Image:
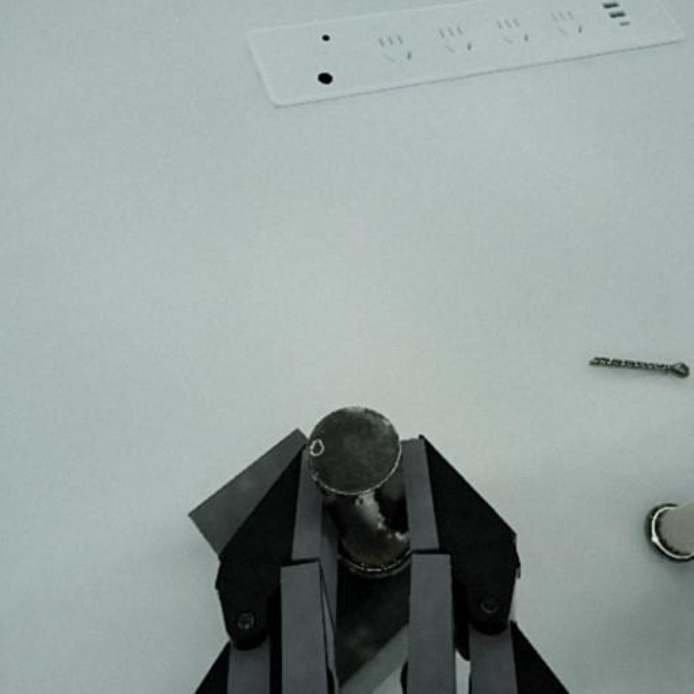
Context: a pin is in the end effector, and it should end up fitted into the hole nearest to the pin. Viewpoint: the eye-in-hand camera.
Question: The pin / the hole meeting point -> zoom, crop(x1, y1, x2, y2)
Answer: crop(230, 360, 560, 690)
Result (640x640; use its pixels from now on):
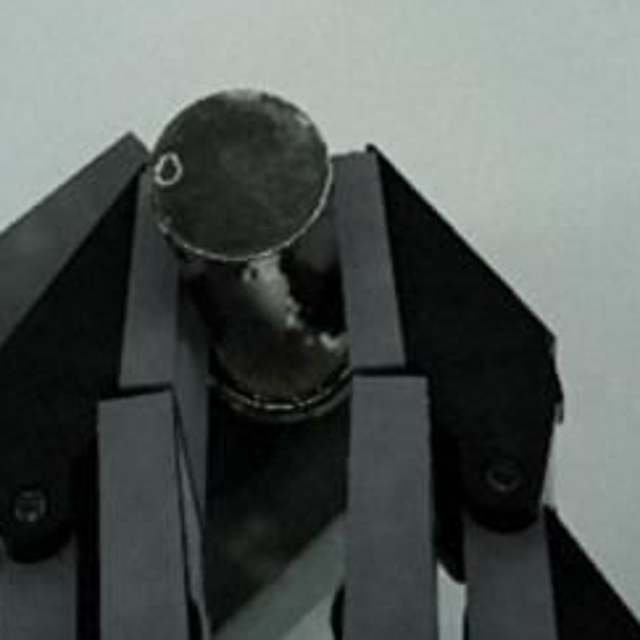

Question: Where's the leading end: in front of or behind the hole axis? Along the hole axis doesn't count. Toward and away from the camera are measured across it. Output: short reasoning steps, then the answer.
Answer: Leading end at (283, 336), hole at (196, 405)
Gap along the axis ≈ 5.1 mm
Pushed straight in, it lands at (285, 348)
Its miss has a component of 22.0 px away from the viewer
Scale that way ≈ 6.55 px/mm
Offset = 22.0 / 6.55 = 3.4 mm
Answer: Behind

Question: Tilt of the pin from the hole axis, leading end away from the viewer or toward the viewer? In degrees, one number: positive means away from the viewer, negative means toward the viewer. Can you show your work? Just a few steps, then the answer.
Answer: Leading end at (283, 336)
50 mm back along its center line: (251, 219)
If it were straight, that would be at (247, 190)
The difference has a component of 27.9 px toward the viewer
At about 7.85 px/mm, that's 27.9 / 7.85 = 3.6 mm
Its back end leans asin(3.6 / 50) = 4° that way, so its leading end points away from the viewer
Answer: 4

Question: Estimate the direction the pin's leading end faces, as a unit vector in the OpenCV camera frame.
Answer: [0.11, 0.51, 0.85]

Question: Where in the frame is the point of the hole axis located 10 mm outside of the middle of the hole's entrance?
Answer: (186, 384)
